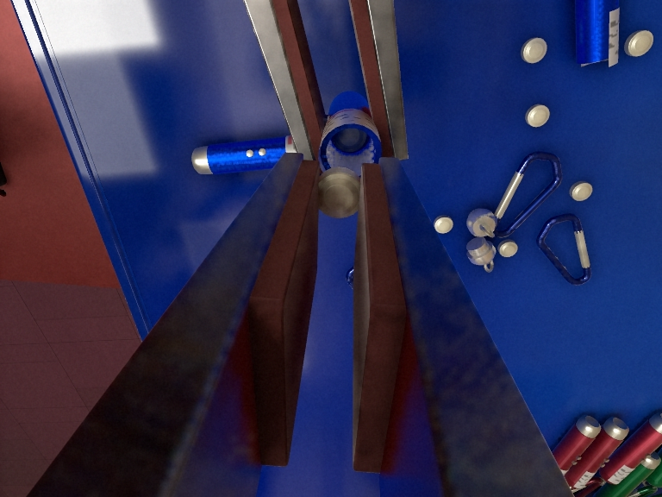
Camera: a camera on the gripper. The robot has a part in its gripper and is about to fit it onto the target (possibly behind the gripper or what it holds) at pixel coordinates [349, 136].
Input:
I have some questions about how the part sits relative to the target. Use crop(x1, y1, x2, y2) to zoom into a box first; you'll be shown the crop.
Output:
crop(280, 80, 440, 240)
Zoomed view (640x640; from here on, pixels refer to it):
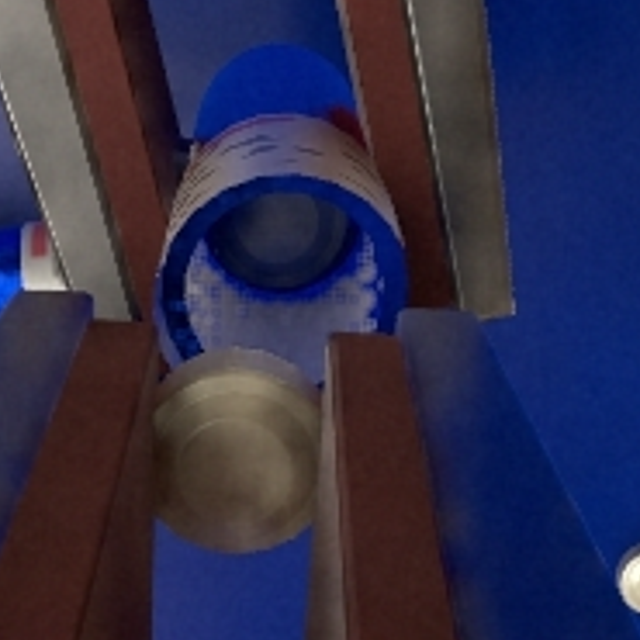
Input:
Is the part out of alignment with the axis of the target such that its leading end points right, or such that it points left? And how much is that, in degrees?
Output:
1° right
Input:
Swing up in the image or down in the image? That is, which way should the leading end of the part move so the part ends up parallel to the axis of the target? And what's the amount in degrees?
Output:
3° down
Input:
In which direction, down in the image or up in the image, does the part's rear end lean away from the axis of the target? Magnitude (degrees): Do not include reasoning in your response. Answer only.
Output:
3° down
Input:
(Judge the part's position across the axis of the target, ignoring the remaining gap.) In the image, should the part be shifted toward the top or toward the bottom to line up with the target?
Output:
Toward the top
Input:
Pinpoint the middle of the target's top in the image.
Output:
(276, 226)
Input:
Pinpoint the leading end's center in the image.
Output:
(237, 438)
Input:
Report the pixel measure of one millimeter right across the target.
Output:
16.0
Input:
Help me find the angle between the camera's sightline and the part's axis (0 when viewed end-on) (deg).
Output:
24
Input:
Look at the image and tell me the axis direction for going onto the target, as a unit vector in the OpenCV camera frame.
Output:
[0.04, -0.49, 0.87]
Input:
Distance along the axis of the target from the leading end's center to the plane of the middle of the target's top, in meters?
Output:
Unclear from nearly end-on: roughly 0.0250 to 0.0360 m. A look from the side would settle it.
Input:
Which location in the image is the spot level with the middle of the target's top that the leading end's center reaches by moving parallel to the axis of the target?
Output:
(249, 257)
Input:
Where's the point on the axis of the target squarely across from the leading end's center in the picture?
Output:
(275, 398)
